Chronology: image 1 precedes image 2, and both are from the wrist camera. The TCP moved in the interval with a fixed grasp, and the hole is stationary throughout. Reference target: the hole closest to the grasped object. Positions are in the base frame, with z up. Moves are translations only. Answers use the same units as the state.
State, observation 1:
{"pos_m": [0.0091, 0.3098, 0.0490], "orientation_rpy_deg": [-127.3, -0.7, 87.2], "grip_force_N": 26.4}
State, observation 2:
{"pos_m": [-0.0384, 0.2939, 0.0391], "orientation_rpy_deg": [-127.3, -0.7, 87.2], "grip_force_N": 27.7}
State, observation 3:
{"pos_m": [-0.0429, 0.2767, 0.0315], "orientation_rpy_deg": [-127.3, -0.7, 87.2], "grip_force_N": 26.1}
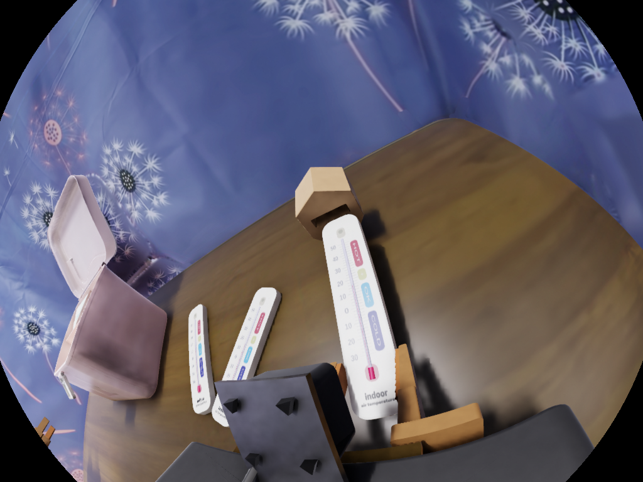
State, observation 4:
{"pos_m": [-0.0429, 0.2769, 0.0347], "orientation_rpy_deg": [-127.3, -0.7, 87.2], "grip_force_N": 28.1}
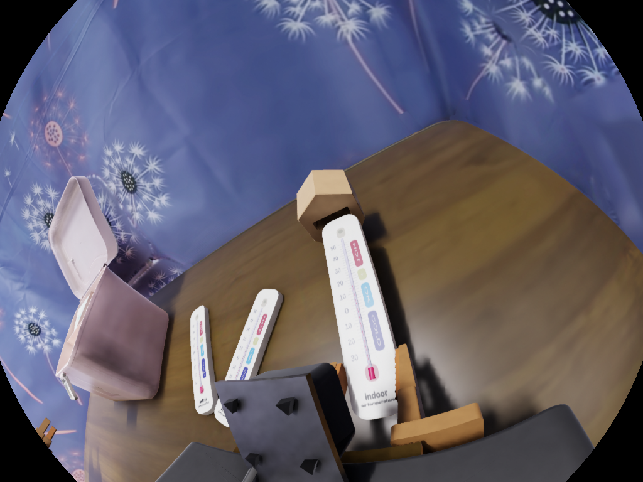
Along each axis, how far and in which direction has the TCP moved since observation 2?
[-0.0045, -0.0170, -0.0044]
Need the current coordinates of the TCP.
[-0.0429, 0.2769, 0.0347]
